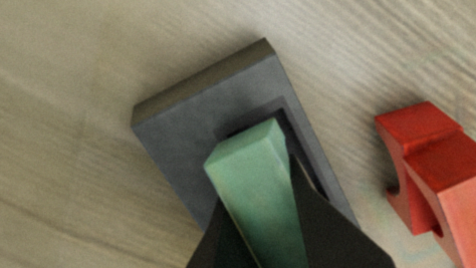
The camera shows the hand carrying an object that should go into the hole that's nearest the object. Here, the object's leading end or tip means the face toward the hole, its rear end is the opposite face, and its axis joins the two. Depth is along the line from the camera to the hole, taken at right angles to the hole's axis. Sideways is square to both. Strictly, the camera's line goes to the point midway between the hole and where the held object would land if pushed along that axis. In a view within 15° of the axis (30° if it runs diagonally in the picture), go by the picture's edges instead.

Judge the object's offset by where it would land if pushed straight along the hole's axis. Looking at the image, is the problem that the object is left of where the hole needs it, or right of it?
It's left of it.
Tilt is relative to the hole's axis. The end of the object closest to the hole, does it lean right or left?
It leans right.
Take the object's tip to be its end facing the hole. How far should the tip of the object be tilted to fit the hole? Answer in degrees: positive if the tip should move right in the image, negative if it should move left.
-14°
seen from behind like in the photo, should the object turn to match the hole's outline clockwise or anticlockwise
clockwise
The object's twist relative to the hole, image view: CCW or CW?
CCW
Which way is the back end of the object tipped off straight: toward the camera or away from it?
The back end is tipped toward the camera.
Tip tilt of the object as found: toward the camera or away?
As found, the tip is tilted 18° away from the camera.
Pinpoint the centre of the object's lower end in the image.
(276, 187)
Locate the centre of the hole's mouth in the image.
(279, 171)
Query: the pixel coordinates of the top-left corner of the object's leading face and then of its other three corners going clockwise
(217, 143), (274, 116), (338, 233), (279, 254)
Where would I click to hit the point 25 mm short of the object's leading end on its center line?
(270, 213)
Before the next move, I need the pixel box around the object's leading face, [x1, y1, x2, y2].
[217, 116, 338, 254]
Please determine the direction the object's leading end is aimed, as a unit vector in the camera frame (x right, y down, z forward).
[0.25, -0.20, 0.95]
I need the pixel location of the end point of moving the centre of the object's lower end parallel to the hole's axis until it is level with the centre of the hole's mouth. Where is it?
(270, 172)
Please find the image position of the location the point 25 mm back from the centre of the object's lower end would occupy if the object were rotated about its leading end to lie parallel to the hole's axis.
(291, 224)
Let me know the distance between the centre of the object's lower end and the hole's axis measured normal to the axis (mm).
4.0 mm
